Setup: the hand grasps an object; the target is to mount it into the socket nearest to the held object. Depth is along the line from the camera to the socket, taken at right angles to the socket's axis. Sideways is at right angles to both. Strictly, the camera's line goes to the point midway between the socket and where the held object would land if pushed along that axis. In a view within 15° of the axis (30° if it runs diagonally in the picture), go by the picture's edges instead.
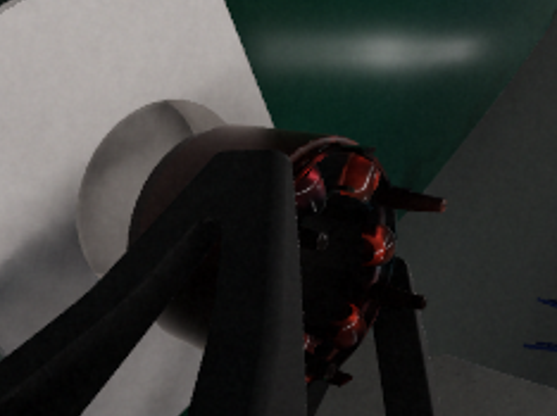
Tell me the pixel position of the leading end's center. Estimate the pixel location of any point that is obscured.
(212, 232)
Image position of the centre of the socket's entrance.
(169, 202)
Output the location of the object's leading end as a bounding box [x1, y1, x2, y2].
[127, 130, 279, 330]
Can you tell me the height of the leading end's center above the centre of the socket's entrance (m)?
0.0173 m
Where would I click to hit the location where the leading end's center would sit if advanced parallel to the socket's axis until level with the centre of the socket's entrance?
(165, 213)
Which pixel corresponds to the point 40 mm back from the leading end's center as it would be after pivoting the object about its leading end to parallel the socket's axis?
(360, 288)
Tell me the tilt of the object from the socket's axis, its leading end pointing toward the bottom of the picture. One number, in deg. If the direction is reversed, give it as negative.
4
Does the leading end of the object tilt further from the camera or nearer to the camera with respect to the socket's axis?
Nearer
